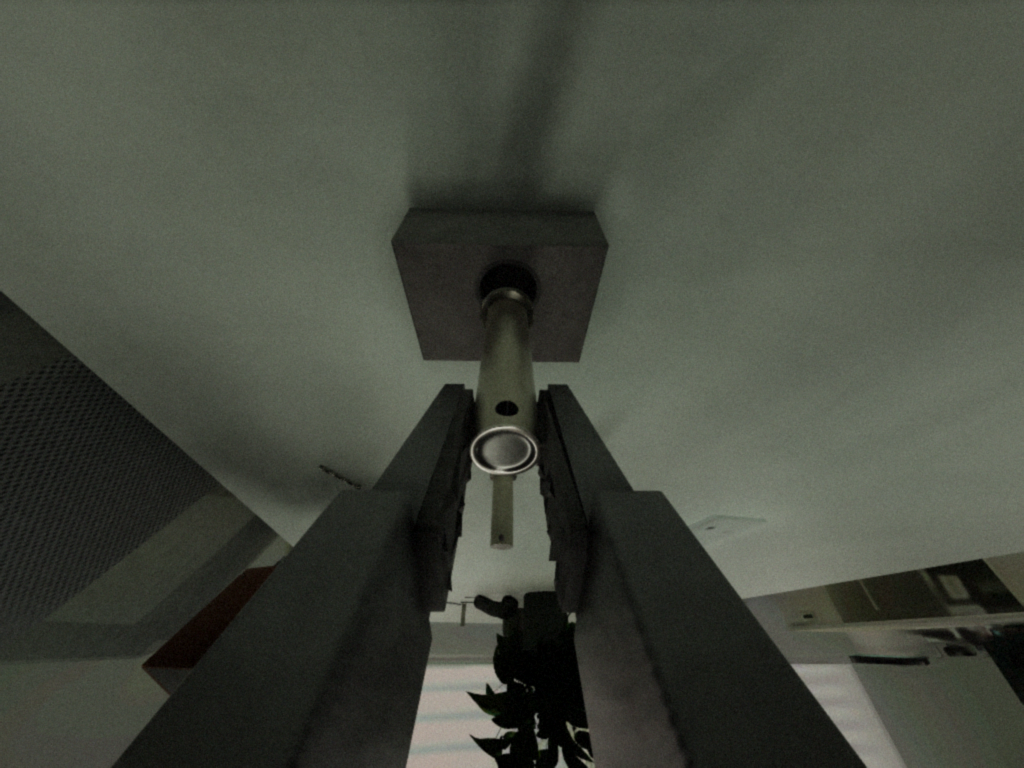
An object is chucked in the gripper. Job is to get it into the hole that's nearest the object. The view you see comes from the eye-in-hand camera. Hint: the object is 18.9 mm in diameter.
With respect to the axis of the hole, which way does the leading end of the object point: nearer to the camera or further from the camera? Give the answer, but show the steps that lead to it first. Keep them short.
Leading end at (507, 313)
50 mm back along its center line: (506, 405)
If it were straight, that would be at (504, 438)
The difference has a component of 27.8 px nearer to the camera
At about 2.44 px/mm, that's 27.8 / 2.44 = 11.4 mm
Its back end leans asin(11.4 / 50) = 13° that way, so its leading end points further from the camera
Answer: further
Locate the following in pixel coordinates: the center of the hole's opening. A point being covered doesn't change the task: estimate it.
(508, 291)
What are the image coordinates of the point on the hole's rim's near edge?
(508, 264)
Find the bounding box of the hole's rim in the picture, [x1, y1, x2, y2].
[479, 264, 536, 314]
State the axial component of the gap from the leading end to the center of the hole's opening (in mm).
13.8 mm
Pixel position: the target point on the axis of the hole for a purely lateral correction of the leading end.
(507, 313)
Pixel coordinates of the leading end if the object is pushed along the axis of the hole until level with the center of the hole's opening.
(507, 291)
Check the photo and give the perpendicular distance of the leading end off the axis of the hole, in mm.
0.2 mm
